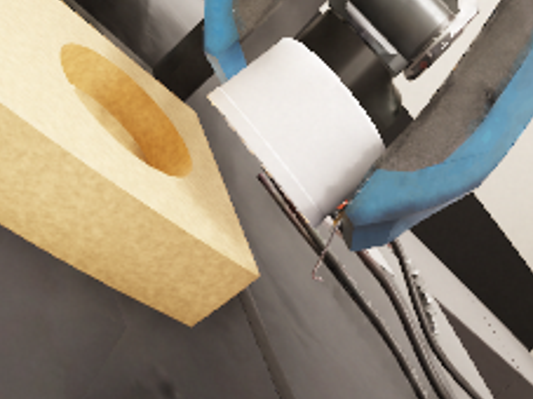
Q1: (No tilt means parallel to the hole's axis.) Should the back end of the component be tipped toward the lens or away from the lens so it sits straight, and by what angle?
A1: Toward the lens, 12°

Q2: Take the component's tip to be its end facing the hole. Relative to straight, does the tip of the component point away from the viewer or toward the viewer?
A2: toward

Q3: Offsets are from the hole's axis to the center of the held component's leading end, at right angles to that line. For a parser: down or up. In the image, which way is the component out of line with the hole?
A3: down

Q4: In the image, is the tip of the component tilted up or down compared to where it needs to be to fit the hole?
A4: up

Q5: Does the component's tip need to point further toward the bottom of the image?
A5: Yes

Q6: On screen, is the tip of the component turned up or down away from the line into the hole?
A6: up
